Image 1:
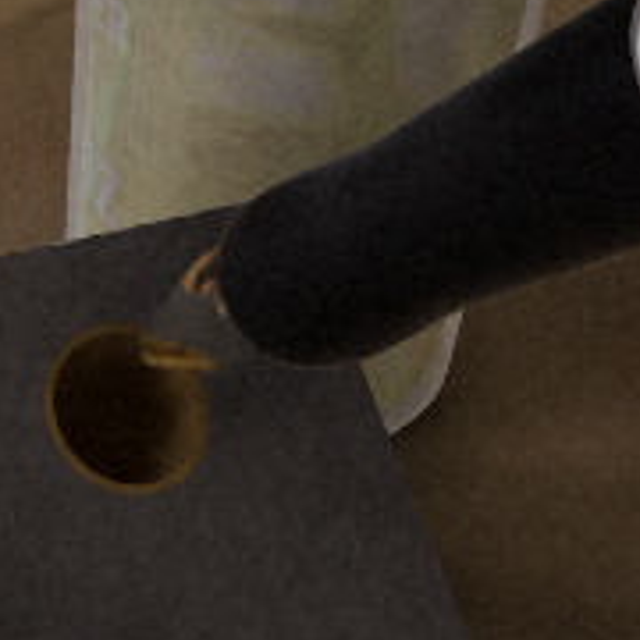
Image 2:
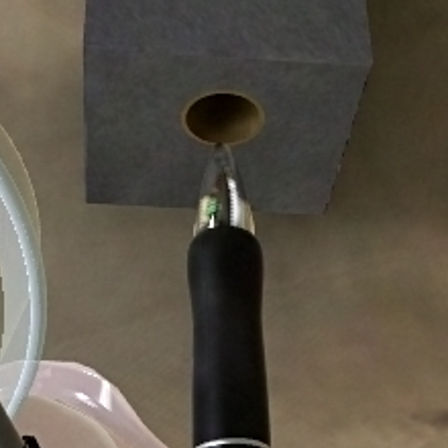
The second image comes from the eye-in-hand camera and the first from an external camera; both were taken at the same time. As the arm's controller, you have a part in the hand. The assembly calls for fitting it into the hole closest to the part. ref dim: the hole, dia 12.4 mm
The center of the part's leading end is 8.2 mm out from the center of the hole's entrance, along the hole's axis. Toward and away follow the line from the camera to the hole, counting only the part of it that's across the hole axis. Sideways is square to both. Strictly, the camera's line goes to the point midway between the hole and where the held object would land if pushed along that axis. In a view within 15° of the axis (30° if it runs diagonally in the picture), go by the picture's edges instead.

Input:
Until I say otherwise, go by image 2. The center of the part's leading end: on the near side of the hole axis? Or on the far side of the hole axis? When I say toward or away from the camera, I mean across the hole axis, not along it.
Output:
near side
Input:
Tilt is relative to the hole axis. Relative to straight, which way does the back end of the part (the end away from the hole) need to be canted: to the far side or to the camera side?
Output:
Camera side
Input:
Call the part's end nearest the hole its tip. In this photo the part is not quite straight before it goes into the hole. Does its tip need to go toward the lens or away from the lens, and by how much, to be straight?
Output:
Away from the lens, 3°
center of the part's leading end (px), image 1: (153, 349)
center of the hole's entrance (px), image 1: (126, 407)
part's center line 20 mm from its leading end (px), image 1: (305, 277)
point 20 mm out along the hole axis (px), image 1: (253, 337)
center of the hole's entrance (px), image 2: (222, 119)
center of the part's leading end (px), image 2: (221, 146)
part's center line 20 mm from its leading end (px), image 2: (224, 253)
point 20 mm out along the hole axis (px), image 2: (224, 216)
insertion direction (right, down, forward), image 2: [-0.02, -0.86, 0.50]
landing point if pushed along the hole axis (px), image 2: (220, 107)
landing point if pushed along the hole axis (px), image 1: (108, 377)
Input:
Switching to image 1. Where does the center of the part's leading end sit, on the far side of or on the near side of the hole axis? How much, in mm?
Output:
0.0 mm
